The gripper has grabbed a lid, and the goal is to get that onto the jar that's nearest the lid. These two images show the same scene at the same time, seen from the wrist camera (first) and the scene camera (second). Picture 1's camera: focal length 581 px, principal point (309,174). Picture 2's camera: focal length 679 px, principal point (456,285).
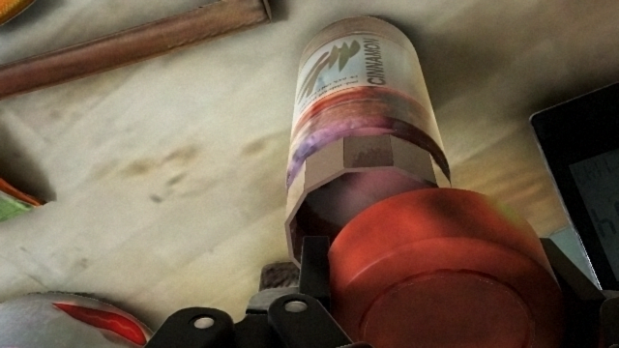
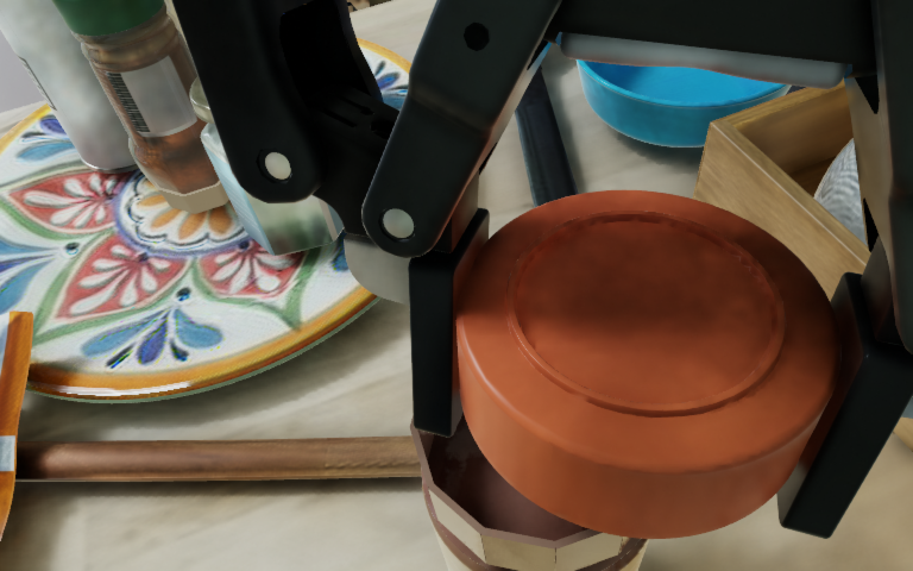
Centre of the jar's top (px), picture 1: (371,237)
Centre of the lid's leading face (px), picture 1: (432,279)
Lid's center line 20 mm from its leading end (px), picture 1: (444,334)
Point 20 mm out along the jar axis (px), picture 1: (375,287)
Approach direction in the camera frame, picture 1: [0.04, -0.56, 0.83]
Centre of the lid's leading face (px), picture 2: (625,377)
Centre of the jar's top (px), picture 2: (538,416)
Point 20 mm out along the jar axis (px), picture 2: (538,361)
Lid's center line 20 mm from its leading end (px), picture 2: (640,300)
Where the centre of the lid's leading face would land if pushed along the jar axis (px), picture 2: (616,426)
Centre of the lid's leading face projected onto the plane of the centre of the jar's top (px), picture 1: (423,234)
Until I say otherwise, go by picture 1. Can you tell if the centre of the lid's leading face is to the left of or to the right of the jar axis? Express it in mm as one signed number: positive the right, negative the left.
15.1
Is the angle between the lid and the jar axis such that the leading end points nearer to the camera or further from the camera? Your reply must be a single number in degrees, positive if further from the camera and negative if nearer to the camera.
4.0
